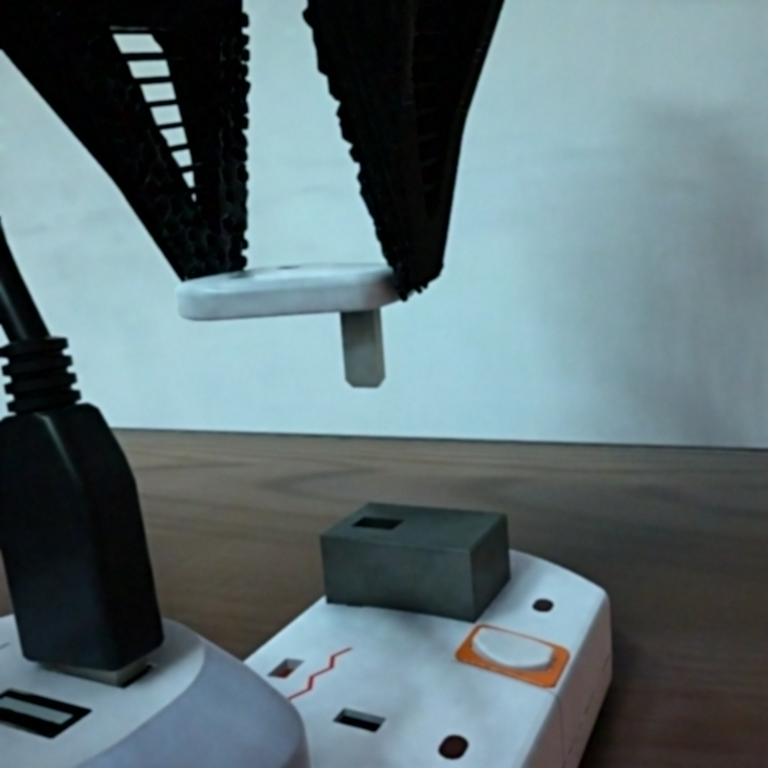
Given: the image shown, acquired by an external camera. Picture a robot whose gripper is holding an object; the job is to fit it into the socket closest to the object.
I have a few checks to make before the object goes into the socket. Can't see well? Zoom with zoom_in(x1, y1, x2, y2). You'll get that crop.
zoom_in(180, 250, 580, 650)
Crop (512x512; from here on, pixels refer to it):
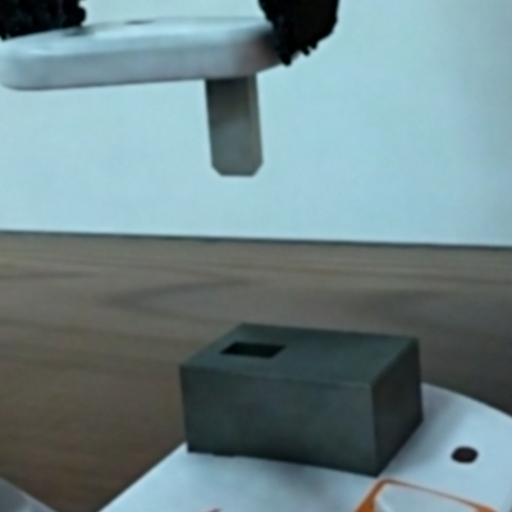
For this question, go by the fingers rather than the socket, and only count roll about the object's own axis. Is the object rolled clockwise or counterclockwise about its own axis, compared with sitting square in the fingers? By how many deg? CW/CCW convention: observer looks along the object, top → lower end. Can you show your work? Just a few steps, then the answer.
Across its lower end, its midline runs from (217, 174) to (258, 176)
Square in the fingers, that would run from (218, 174) to (258, 176)
So it's rolled about 2° counterclockwise
So: counterclockwise, 2°
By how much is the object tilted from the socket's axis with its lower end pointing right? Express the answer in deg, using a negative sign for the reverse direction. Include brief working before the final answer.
Lower end at (238, 175)
20 mm back along its center line: (228, 56)
If it were straight, that would be at (228, 56)
The difference has a component of 0.7 px right
At about 6.09 px/mm, that's 0.7 / 6.09 = 0.1 mm
Its top leans asin(0.1 / 20) = 0° that way
So: 0
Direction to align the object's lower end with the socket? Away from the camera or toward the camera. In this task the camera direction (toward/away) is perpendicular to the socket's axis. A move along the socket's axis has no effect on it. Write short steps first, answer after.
Lower end at (238, 175), socket at (252, 349)
Gap along the axis ≈ 33.8 mm
Pushed straight in, it lands at (254, 367)
Its miss has a component of 17.3 px toward the camera
Scale that way ≈ 1.91 px/mm
Offset = 17.3 / 1.91 = 9.1 mm
So: away
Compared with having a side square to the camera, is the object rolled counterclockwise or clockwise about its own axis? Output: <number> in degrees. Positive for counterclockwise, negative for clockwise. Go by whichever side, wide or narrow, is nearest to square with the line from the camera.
-26
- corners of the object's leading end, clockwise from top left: (213, 177), (222, 172), (263, 173), (254, 178)
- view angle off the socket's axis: 71°
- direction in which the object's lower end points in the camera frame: [0.07, 0.97, 0.22]
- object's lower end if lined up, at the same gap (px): (237, 167)
